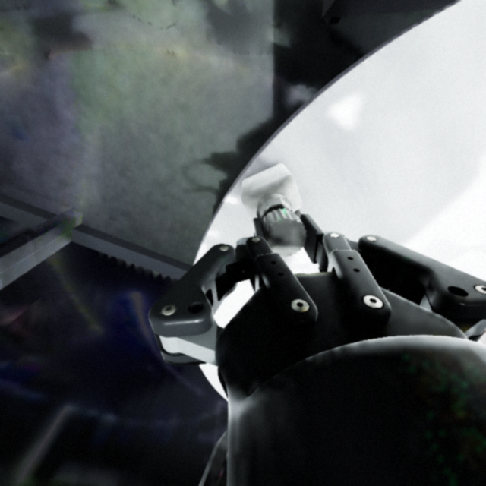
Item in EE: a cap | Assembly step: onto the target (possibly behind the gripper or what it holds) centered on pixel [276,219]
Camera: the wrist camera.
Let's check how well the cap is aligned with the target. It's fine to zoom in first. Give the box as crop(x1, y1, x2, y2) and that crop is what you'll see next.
crop(210, 160, 310, 260)
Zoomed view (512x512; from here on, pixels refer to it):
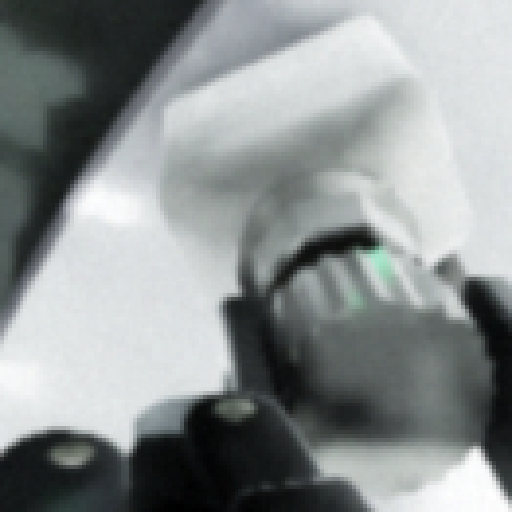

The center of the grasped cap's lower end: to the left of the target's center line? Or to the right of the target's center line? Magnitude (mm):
Right, 0.5 mm

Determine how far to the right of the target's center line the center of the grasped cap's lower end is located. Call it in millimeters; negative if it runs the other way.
0.5

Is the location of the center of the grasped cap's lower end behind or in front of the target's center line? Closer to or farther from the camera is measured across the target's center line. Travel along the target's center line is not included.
Behind

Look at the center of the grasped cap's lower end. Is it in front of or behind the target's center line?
Behind

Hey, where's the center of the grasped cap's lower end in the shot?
[358, 349]

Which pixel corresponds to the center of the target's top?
[342, 306]

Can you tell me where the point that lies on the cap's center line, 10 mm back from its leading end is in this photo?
[371, 378]

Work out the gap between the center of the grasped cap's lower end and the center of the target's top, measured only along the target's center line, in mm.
7.5 mm

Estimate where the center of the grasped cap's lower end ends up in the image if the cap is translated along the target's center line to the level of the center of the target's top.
[352, 329]

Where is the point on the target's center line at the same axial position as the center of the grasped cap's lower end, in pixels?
[347, 326]
